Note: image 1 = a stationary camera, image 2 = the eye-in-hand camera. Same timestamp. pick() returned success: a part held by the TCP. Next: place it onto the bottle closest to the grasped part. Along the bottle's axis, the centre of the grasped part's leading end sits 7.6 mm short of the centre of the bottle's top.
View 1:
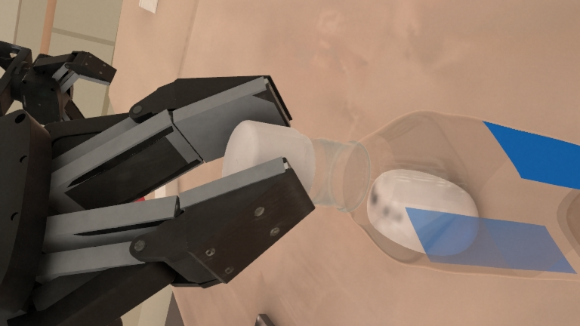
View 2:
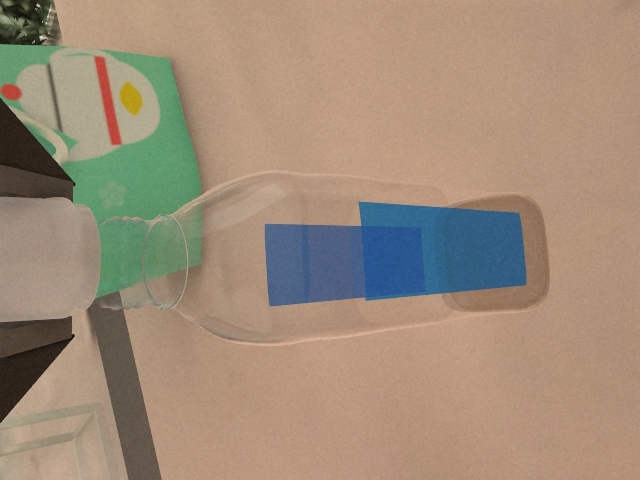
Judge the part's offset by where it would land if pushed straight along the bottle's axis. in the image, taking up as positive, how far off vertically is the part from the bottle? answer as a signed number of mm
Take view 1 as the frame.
-2 mm

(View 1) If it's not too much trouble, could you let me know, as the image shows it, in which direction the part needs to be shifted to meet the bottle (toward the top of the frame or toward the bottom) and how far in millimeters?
Toward the top of the frame, 2 mm

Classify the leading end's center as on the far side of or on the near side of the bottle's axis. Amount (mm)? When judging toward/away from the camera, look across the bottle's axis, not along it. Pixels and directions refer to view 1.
Near side, 1 mm

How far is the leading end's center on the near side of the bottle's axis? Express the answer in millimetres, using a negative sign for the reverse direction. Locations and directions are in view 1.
1

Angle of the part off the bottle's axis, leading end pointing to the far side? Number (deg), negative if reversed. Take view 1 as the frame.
0
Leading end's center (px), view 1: (296, 172)
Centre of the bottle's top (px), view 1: (313, 170)
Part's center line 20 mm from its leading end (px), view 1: (248, 164)
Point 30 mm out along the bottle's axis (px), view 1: (241, 159)
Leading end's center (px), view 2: (83, 257)
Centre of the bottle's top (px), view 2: (110, 263)
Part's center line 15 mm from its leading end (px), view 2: (22, 258)
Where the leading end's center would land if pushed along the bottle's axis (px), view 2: (110, 256)
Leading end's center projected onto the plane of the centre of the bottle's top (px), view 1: (313, 175)
